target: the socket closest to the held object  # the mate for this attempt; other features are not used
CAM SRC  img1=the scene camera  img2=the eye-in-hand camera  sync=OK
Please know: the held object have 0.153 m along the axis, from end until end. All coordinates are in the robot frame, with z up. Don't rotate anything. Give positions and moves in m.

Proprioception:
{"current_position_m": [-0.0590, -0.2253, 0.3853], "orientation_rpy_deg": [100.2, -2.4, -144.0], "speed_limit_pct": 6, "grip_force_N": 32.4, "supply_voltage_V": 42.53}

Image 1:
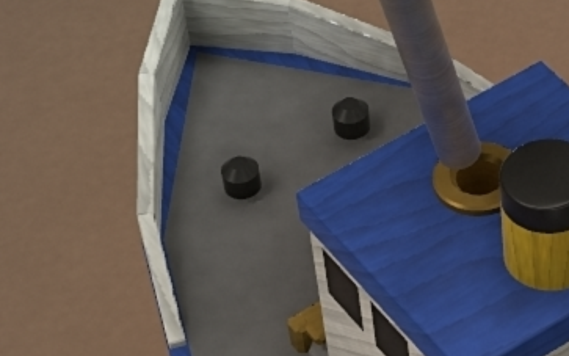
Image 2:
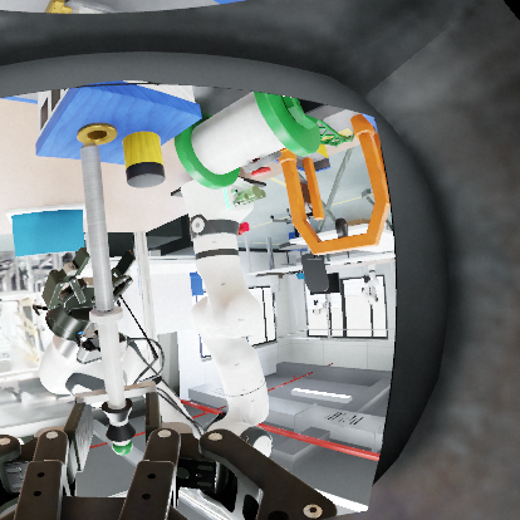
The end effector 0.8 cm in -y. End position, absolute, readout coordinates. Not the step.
[-0.0590, -0.2333, 0.3853]
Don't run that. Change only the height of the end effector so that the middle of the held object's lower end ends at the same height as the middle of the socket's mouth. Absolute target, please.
[-0.0590, -0.2253, 0.3819]
